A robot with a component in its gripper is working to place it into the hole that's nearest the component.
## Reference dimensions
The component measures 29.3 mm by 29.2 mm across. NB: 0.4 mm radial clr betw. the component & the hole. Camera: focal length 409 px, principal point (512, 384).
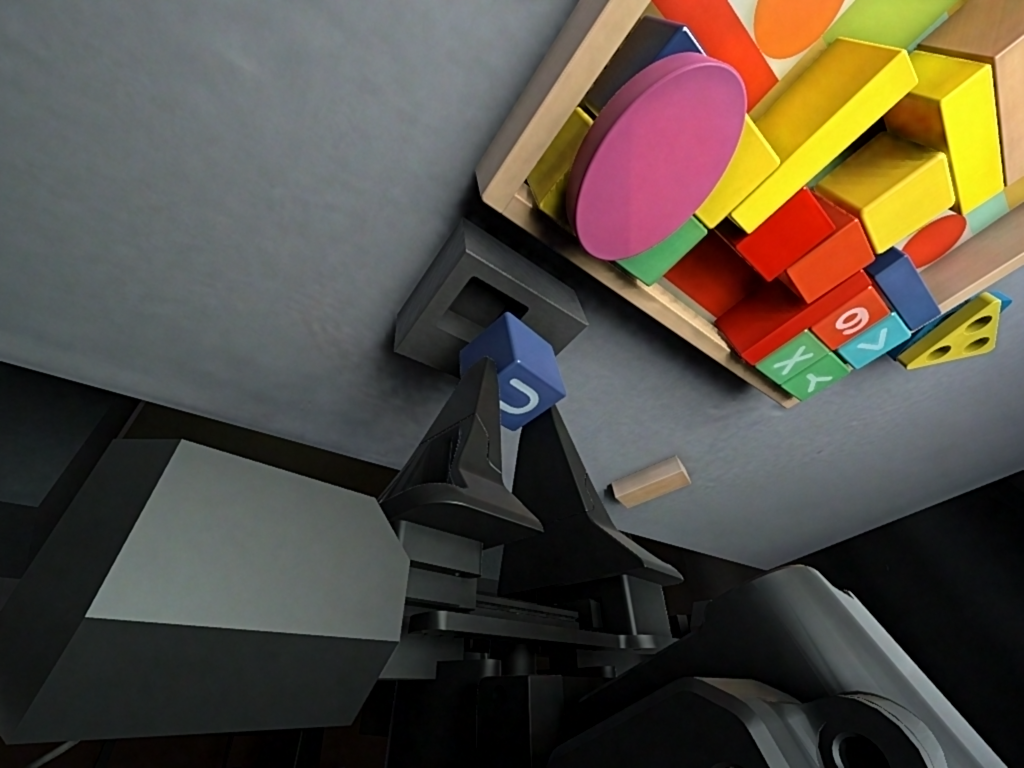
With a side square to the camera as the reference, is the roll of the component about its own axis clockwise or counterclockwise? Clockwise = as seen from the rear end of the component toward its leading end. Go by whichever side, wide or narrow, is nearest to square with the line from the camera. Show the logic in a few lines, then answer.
Across its leading end, its midline runs from (482, 368) to (531, 328)
Square to the camera, that would run from (472, 355) to (539, 342)
So it's rolled about 35° counterclockwise
=> Counterclockwise
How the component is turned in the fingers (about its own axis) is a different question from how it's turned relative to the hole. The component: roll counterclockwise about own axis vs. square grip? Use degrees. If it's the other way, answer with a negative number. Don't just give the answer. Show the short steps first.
Across its leading end, its midline runs from (482, 368) to (531, 328)
Square in the fingers, that would run from (482, 368) to (530, 328)
So it's rolled about 1° clockwise
=> -1
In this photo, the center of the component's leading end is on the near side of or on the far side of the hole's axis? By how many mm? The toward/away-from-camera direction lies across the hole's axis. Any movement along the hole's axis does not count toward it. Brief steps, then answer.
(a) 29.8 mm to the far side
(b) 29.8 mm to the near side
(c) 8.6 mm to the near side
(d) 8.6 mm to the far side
Leading end at (505, 349), hole at (482, 317)
Gap along the axis ≈ 13.2 mm
Pushed straight in, it lands at (502, 329)
Its miss has a component of 15.5 px to the far side
Scale that way ≈ 1.81 px/mm
Offset = 15.5 / 1.81 = 8.6 mm
=> d
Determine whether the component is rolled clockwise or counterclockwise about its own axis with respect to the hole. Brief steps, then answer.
Across its leading end, its midline runs from (482, 368) to (531, 328)
Matched to the hole, that would run from (486, 370) to (527, 325)
So it's rolled about 9° clockwise
=> Clockwise
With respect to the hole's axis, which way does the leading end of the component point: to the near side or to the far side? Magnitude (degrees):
0°
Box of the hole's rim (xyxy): [434, 274, 530, 352]
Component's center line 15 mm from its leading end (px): (510, 373)
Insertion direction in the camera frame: [-0.13, -0.72, 0.69]
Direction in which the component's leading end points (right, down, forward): [-0.14, -0.71, 0.69]
